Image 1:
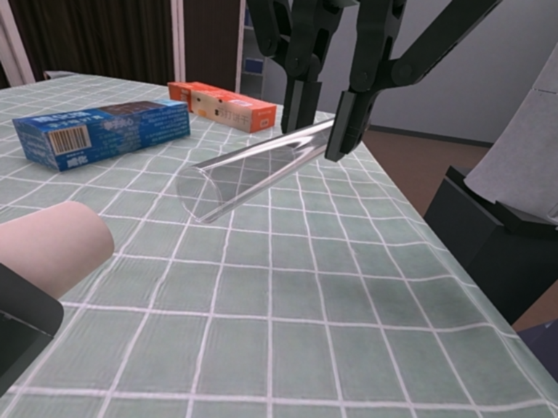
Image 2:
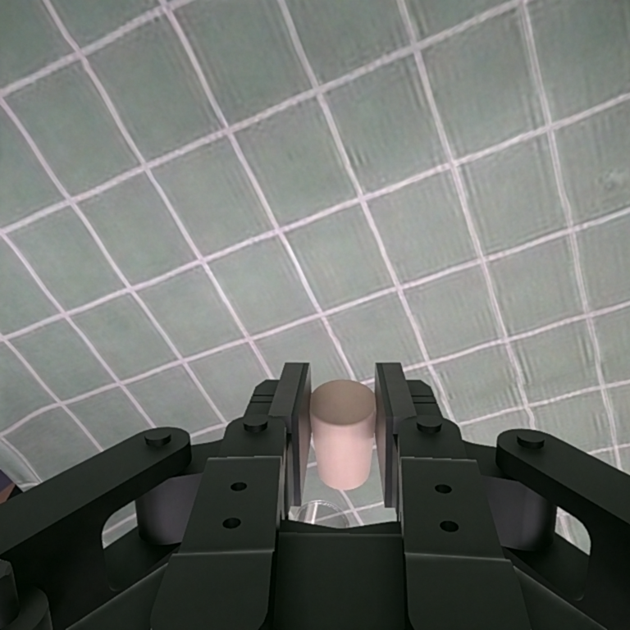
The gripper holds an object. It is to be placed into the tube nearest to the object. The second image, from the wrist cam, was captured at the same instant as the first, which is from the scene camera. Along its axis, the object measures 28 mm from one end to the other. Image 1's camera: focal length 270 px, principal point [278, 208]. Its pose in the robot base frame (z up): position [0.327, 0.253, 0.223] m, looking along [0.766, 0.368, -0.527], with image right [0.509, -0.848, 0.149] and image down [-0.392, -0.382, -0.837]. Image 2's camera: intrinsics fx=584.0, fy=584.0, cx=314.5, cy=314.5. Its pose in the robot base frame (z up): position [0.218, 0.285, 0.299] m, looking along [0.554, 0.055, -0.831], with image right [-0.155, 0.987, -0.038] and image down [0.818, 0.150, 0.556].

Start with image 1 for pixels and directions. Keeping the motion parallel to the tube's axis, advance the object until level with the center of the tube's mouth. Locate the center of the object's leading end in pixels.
[192, 186]

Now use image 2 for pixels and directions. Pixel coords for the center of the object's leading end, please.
[343, 470]

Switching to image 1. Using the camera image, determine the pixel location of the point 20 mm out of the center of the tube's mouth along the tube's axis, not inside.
[139, 223]

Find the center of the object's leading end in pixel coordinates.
[88, 230]

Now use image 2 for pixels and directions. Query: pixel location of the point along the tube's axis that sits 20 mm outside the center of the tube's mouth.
[332, 485]

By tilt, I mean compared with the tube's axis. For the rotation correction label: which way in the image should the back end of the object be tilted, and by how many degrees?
Right, 11°

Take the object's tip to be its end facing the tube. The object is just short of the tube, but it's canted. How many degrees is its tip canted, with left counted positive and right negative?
-11°

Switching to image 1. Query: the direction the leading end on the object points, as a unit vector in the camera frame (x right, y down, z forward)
[0.33, -0.44, 0.83]

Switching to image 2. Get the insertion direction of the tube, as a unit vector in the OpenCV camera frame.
[-0.15, 0.81, 0.56]

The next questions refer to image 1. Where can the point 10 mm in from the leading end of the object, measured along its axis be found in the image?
[41, 256]

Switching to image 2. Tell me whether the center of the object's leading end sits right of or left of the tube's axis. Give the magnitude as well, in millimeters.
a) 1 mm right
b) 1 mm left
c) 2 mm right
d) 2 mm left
c

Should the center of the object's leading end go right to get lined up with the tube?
No

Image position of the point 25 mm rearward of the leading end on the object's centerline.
[342, 408]

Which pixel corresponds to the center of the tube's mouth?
[321, 524]

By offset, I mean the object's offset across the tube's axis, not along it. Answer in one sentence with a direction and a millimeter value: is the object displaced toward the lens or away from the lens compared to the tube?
It is displaced 3 mm toward the lens.

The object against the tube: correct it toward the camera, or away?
away

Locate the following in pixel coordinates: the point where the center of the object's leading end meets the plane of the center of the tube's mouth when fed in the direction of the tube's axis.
[326, 532]

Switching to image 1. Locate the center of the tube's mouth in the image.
[196, 196]
